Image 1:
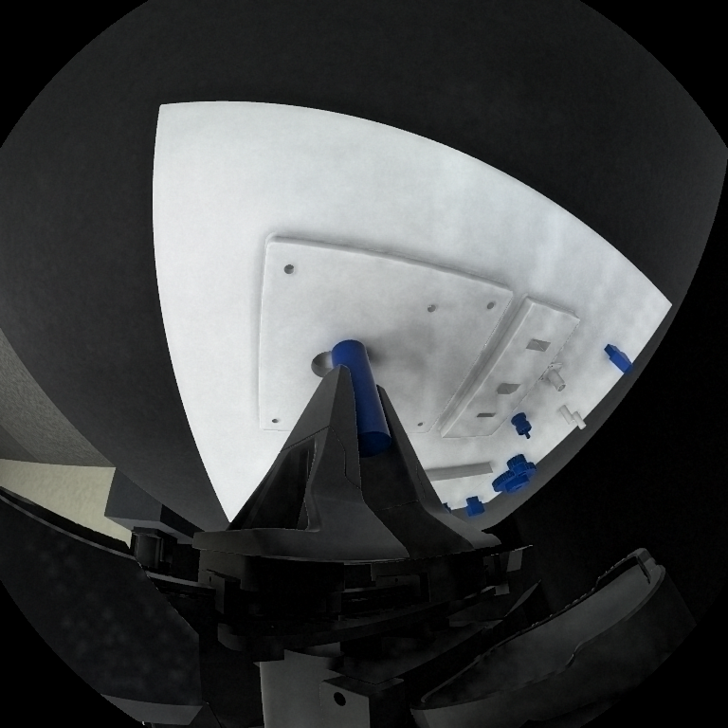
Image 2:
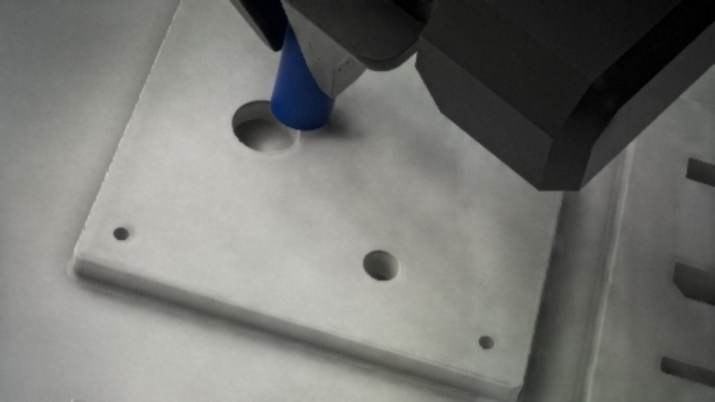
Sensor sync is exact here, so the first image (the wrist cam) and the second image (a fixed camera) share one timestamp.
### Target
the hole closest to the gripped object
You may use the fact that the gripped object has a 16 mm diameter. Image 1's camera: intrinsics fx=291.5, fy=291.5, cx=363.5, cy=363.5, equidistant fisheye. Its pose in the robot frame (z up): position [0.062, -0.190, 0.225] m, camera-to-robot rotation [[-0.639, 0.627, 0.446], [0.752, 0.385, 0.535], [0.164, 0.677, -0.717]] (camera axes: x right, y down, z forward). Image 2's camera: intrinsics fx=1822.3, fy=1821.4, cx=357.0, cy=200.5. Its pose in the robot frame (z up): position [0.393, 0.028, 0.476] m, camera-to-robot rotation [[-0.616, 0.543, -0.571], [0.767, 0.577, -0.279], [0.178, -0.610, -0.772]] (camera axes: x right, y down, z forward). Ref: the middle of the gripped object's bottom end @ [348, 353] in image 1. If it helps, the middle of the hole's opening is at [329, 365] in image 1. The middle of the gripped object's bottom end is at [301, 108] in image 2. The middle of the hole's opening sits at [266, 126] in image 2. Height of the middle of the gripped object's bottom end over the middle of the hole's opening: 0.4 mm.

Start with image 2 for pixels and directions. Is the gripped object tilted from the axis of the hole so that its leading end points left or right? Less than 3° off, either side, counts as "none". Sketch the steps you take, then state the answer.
Leading end at [301, 108]
10 mm back along its center line: [307, 82]
If it were straight, that would be at [307, 82]
The difference has a component of 0.2 px right
At about 3.97 px/mm, that's 0.2 / 3.97 = 0.1 mm
Its tail end leans asin(0.1 / 10) = 1° that way, so its leading end points left
=> none

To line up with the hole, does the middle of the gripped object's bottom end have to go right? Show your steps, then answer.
Leading end at [301, 108], hole at [266, 126]
Gap along the axis ≈ 0.4 mm
Pushed straight in, it lands at [300, 109]
Its miss has a component of 29.9 px right
Scale that way ≈ 3.93 px/mm
Offset = 29.9 / 3.93 = 7.6 mm
=> No

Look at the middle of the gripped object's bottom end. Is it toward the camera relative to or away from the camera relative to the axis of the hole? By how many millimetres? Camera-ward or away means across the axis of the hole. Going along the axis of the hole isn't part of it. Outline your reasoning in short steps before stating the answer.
Image 2: leading end at [301, 108], hole at [266, 126]
Image 1: leading end at [348, 353], hole at [329, 365]
Let g be the gap along the axis, d the offset away from image 2's camera, and s the offset to the right in image 2
s ≈ 7.6 mm
In image 2 it looks 6.3 mm out along the axis: 0.66 g + 0.75 d - 0.01 s = 6.3
In image 1 it looks -4.6 mm out along the axis: 0.69 g - 0.72 d + 0.13 s = -4.6
Solving: g = 0.4 mm, d = 8.1 mm
=> 8.1 mm away
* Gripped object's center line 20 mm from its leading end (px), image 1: [355, 385]
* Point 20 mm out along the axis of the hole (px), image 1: [333, 398]
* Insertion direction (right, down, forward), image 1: [-0.16, -0.68, 0.72]
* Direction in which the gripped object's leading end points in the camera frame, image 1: [-0.17, -0.66, 0.73]
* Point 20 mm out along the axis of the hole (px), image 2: [277, 73]
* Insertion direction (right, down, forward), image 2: [-0.18, 0.61, 0.77]
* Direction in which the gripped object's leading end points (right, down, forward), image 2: [-0.19, 0.62, 0.76]
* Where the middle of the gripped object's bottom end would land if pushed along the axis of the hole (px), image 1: [348, 352]
